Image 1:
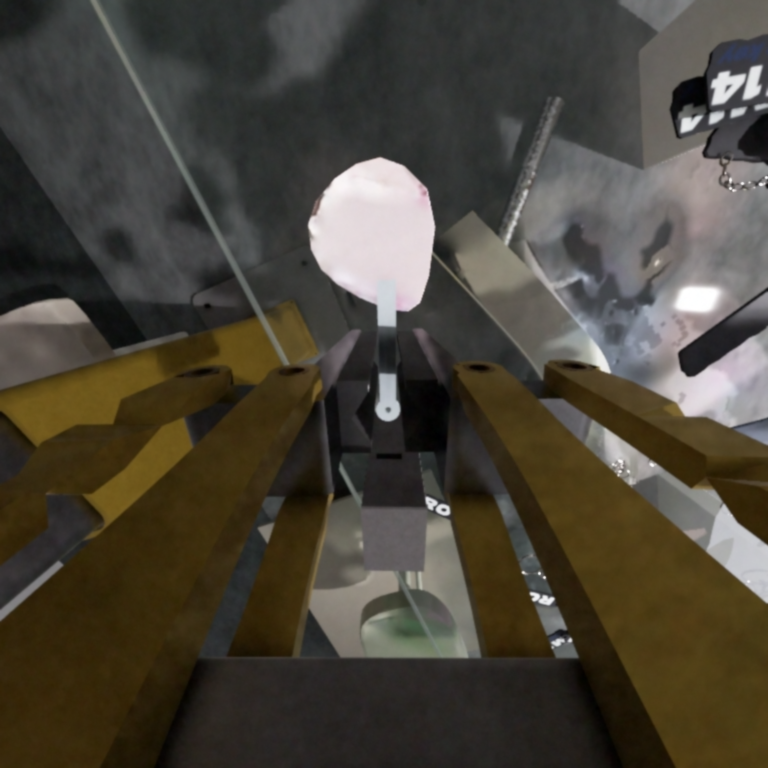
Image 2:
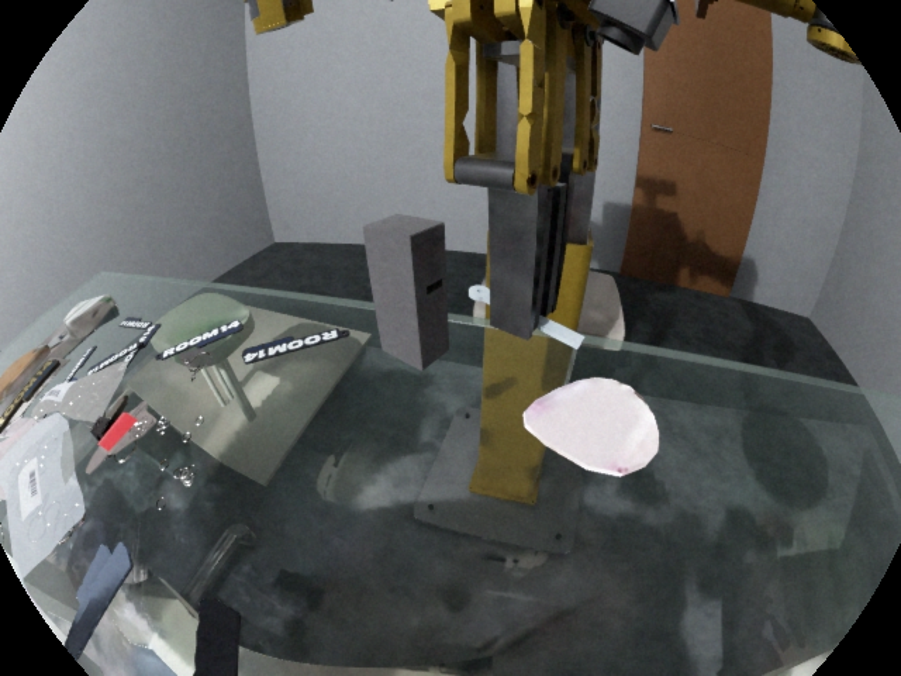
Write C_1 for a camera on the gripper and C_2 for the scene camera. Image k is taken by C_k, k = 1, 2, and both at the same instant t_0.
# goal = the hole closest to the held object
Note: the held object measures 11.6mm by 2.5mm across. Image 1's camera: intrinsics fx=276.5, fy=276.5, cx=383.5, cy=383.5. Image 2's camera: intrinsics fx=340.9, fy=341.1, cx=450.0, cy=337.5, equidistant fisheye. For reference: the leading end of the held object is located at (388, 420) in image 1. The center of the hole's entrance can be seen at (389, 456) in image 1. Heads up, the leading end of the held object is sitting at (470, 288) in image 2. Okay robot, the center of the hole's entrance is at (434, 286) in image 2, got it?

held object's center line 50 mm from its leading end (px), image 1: (386, 317)
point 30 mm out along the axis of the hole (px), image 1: (388, 407)
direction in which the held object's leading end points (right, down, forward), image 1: [0.02, 0.97, 0.24]
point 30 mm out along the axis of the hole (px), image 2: (476, 300)
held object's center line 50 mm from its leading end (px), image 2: (552, 328)
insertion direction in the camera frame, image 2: [-0.79, -0.34, 0.51]
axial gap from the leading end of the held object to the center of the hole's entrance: 2.62 cm
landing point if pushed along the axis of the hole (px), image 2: (434, 276)
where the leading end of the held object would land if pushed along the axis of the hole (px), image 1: (388, 463)

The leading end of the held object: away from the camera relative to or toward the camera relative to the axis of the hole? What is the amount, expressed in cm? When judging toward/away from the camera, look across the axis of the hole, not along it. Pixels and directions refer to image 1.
toward, 0.63 cm

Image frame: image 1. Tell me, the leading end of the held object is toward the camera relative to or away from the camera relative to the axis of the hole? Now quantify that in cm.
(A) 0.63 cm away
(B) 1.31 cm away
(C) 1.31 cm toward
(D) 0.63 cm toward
D

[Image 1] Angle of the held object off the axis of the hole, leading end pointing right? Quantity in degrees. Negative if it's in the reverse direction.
0.2

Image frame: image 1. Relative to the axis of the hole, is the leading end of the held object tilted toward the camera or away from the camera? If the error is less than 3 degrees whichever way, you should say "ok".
toward

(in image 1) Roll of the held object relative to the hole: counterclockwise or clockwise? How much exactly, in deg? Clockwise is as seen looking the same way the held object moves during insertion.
counterclockwise, 1.3 degrees

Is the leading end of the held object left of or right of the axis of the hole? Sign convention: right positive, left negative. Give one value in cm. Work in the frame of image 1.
-0.03
